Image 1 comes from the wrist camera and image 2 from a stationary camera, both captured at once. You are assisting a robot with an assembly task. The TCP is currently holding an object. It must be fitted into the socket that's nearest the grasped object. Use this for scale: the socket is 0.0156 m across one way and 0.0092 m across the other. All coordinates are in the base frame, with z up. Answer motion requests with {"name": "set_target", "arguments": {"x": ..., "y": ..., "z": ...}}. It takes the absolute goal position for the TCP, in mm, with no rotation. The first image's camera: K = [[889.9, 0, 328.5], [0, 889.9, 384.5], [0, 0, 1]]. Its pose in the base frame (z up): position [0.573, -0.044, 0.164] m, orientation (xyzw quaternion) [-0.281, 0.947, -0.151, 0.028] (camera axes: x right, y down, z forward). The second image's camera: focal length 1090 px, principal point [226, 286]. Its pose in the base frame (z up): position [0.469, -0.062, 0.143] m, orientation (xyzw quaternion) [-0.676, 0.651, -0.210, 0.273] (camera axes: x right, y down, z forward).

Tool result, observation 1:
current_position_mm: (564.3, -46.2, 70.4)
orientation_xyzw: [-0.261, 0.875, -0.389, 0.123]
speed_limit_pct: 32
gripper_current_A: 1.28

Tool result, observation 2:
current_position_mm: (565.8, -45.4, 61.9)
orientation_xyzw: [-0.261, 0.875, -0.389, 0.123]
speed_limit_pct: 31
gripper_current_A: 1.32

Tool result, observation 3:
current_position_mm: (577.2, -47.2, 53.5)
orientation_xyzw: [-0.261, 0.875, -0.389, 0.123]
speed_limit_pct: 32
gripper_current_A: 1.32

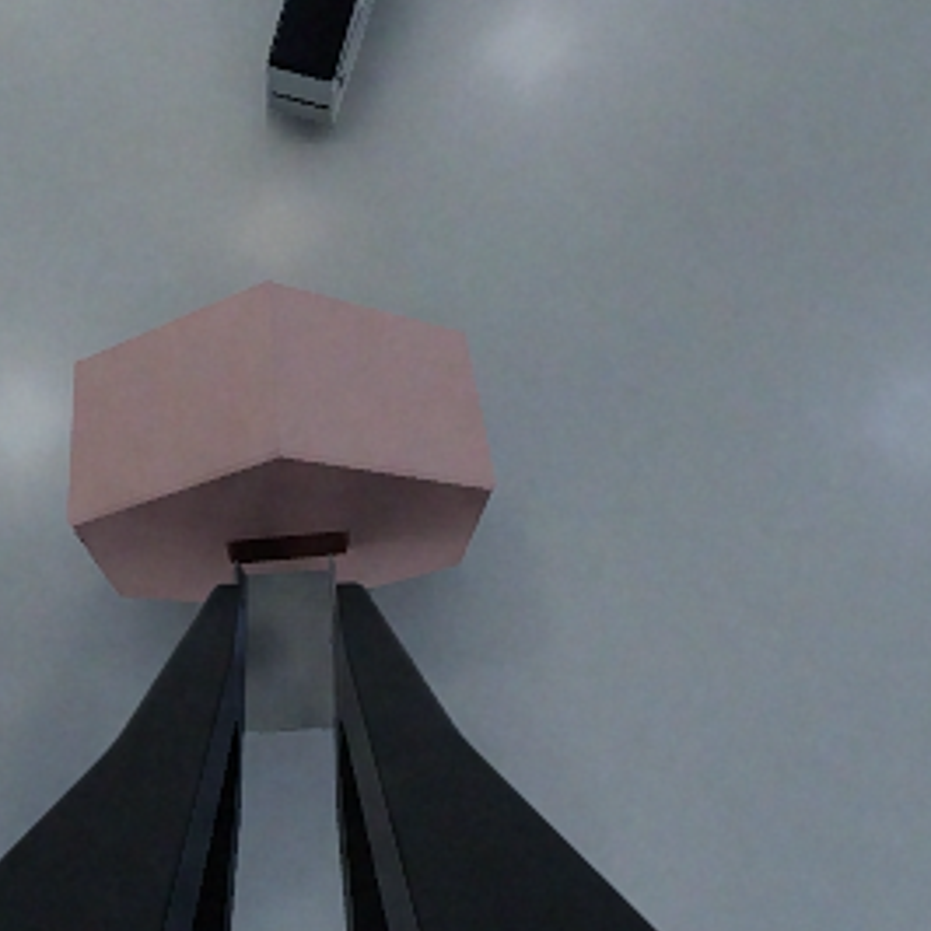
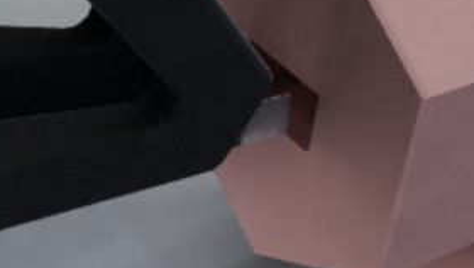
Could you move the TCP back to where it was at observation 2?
{"name": "set_target", "arguments": {"x": 565.8, "y": -45.4, "z": 61.9}}
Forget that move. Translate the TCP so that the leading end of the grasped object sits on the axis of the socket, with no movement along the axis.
{"name": "set_target", "arguments": {"x": 576.8, "y": -47.5, "z": 53.2}}
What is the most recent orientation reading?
[-0.261, 0.875, -0.389, 0.123]
